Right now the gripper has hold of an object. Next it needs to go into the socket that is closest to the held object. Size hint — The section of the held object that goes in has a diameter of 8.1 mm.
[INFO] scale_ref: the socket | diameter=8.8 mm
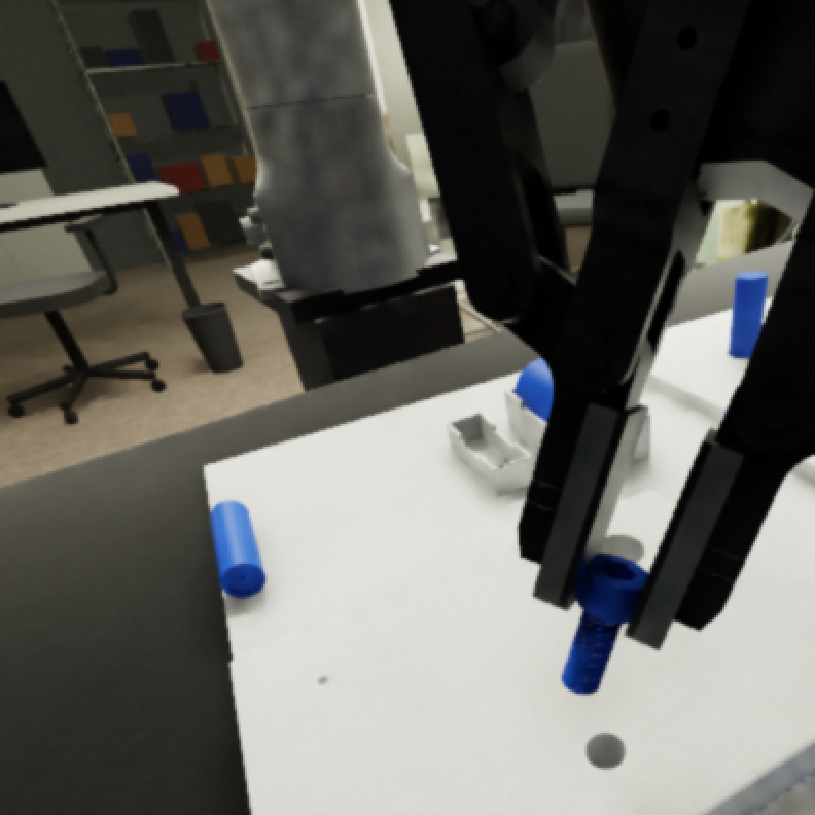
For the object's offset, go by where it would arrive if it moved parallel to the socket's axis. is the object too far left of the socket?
yes
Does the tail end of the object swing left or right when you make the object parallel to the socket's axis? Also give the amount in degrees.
18.4° left
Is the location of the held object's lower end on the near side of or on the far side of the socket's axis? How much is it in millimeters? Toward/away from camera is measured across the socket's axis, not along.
1.6 mm to the far side
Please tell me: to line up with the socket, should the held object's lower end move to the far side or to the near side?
Near side
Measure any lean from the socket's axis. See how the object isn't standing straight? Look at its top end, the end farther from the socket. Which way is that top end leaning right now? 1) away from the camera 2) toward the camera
1
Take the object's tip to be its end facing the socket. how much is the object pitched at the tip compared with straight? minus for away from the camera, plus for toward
+10.0°
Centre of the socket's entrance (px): [605, 750]
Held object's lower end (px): [579, 682]
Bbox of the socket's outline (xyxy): [585, 733, 625, 768]
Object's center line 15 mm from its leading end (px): [599, 625]
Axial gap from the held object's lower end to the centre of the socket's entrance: 22.2 mm
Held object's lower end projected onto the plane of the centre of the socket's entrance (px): [585, 745]
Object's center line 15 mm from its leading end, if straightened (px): [575, 632]
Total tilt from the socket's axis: 20.9°
